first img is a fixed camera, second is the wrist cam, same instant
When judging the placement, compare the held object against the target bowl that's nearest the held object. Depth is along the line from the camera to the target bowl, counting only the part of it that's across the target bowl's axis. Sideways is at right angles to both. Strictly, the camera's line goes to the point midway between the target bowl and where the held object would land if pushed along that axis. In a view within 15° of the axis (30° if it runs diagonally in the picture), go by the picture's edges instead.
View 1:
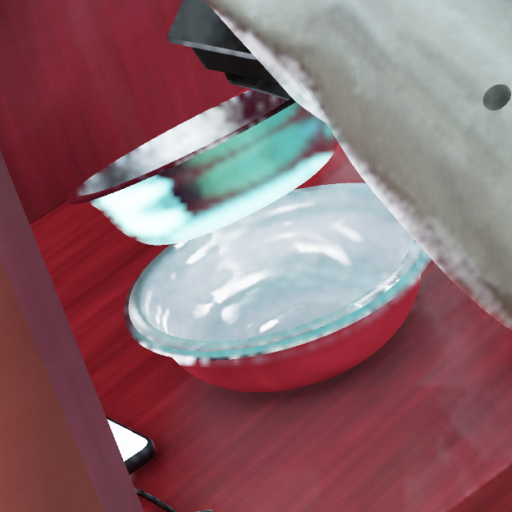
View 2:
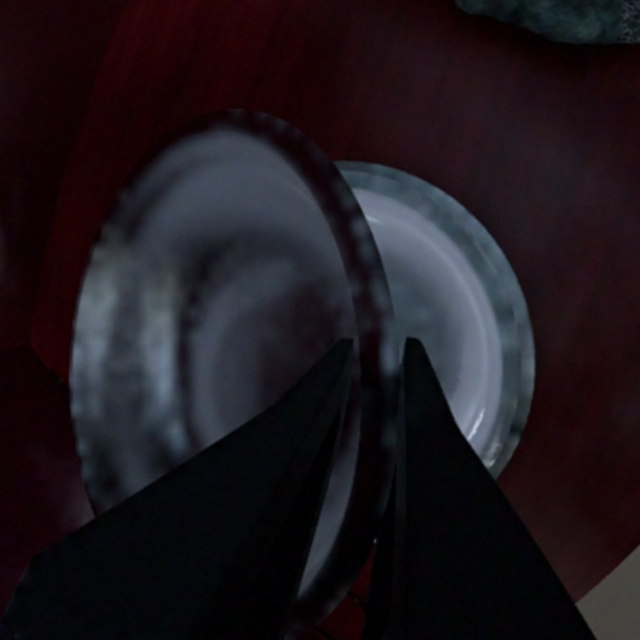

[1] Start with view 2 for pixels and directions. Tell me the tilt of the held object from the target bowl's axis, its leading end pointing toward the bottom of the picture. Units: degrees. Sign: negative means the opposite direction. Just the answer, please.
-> 14.8
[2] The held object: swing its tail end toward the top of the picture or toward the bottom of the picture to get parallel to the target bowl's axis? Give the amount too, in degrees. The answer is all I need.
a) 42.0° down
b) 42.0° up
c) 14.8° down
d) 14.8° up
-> c
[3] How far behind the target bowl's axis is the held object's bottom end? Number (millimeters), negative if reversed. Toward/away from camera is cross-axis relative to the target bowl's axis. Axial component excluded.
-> 6.7
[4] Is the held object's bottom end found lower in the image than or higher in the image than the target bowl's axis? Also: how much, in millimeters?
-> 4.5 mm higher
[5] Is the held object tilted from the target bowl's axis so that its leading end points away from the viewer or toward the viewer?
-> Toward
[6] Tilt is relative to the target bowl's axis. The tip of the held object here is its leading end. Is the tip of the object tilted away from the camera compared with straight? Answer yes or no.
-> no
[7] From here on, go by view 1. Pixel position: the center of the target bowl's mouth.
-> (276, 260)
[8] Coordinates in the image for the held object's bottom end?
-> (245, 202)
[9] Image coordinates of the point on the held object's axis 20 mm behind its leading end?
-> (229, 171)
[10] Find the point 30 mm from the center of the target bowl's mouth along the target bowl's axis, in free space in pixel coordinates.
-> (261, 215)
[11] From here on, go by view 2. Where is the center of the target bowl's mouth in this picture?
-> (318, 366)
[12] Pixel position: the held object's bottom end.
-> (258, 380)
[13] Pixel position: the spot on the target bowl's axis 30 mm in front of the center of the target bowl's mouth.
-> (286, 381)
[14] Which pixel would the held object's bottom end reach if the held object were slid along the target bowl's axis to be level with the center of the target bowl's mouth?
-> (302, 362)
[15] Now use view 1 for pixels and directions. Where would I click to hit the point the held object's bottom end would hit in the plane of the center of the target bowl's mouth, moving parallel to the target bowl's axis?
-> (264, 260)
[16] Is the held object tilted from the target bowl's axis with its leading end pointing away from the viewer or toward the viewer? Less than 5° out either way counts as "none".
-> Toward
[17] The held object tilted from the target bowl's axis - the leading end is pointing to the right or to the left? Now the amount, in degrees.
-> 8.1° right
